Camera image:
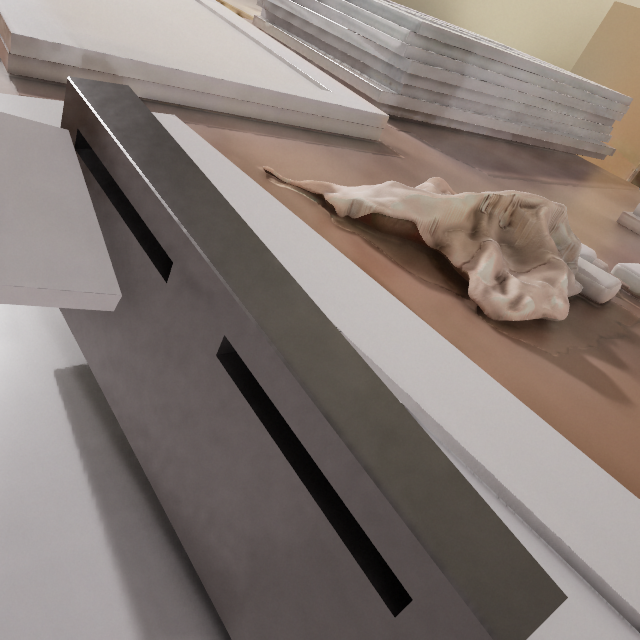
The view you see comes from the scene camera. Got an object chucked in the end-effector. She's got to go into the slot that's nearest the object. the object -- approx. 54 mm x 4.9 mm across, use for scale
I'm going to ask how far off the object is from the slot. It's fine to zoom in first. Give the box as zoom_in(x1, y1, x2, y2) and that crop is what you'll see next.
zoom_in(0, 110, 340, 450)
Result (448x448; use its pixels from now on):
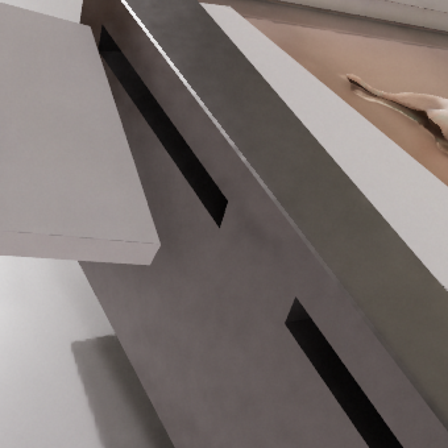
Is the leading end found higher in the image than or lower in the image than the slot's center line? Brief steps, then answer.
Leading end at [117, 134], slot at [155, 117]
Gap along the axis ≈ 7.6 mm
Pushed straight in, it lands at [160, 134]
Its miss has a component of 17.1 px toward the bottom of the picture
Scale that way ≈ 5.85 px/mm
Offset = 17.1 / 5.85 = 2.9 mm
So: Lower
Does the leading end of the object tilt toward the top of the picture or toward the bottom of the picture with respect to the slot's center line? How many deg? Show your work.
Leading end at [117, 134]
10 mm back along its center line: [53, 123]
If it were straight, that would be at [54, 134]
The difference has a component of 11.5 px toward the top of the picture
At about 6.45 px/mm, that's 11.5 / 6.45 = 1.8 mm
Its tail end leans asin(1.8 / 10) = 10° that way, so its leading end points toward the bottom of the picture
So: Down, 10 degrees
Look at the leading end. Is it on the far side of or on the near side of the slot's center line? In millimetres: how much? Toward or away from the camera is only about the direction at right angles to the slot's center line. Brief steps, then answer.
Leading end at [117, 134], slot at [155, 117]
Gap along the axis ≈ 7.6 mm
Pushed straight in, it lands at [160, 134]
Its miss has a component of 4.2 px to the near side
Scale that way ≈ 2.48 px/mm
Offset = 4.2 / 2.48 = 1.7 mm
So: Near side, 1.7 mm
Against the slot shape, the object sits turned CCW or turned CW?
CW
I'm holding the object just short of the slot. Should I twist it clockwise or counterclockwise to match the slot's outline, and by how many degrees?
Counterclockwise, 8 degrees.
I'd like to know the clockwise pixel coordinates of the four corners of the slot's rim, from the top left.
[102, 24], [228, 201], [219, 228], [97, 50]
